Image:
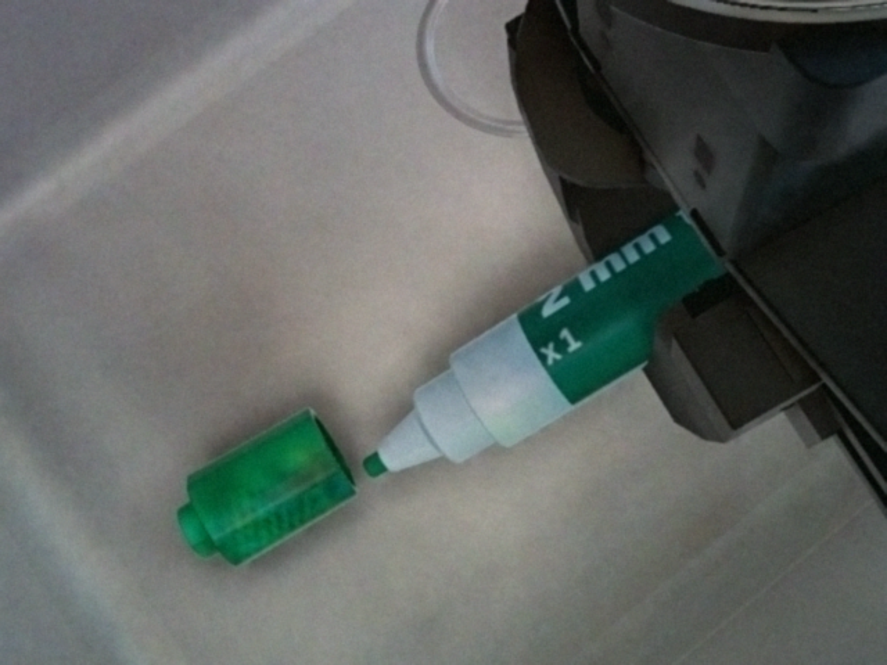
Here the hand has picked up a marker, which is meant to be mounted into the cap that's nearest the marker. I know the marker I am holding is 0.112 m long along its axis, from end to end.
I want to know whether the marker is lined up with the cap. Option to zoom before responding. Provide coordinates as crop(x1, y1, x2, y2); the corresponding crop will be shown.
crop(250, 350, 540, 640)
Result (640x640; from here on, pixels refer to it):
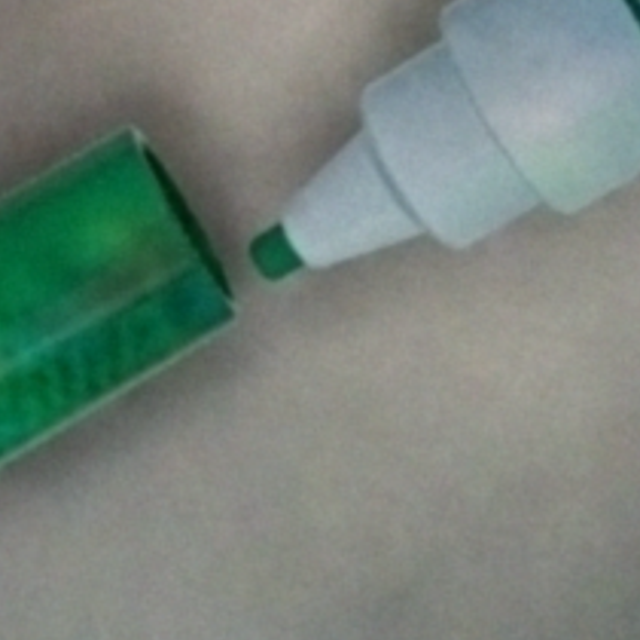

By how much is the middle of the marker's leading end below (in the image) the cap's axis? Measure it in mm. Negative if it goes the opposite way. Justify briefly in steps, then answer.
Leading end at (259, 263), cap at (188, 221)
Gap along the axis ≈ 3.4 mm
Pushed straight in, it lands at (219, 287)
Its miss has a component of 72.6 px toward the bottom of the picture
Scale that way ≈ 13.4 px/mm
Offset = 72.6 / 13.4 = 5.4 mm
Answer: 5.4

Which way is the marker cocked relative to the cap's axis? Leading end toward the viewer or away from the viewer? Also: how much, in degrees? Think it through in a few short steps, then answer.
If it were straight, the marker would be seen about 86° from end-on
It's seen about 71° from end-on
Its rear end leans 86 - 71 = 15° toward the viewer, so its leading end points away from the viewer
Answer: Away, 15°

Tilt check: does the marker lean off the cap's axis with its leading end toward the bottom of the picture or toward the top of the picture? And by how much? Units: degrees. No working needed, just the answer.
Down, 1°

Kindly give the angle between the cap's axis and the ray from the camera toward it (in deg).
85°

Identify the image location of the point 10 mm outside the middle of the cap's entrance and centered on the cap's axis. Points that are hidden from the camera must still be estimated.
(301, 154)

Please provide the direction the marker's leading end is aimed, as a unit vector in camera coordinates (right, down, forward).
[-0.83, 0.53, 0.20]

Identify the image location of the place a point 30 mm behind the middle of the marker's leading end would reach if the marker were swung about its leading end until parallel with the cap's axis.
(607, 58)

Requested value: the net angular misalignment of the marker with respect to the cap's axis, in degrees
15°
